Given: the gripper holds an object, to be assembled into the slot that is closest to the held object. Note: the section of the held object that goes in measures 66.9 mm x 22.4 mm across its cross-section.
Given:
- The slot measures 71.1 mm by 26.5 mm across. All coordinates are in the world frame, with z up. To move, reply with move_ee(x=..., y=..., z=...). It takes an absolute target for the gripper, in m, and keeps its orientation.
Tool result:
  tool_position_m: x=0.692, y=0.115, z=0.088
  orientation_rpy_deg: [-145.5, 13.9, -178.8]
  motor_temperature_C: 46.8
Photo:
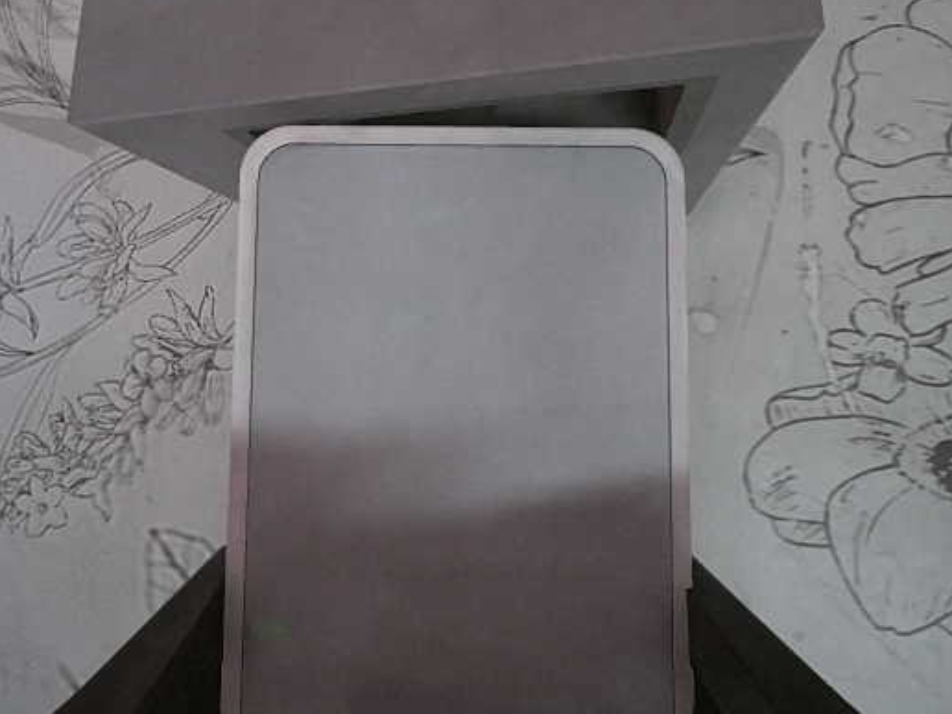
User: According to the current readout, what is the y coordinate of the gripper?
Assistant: 0.115 m
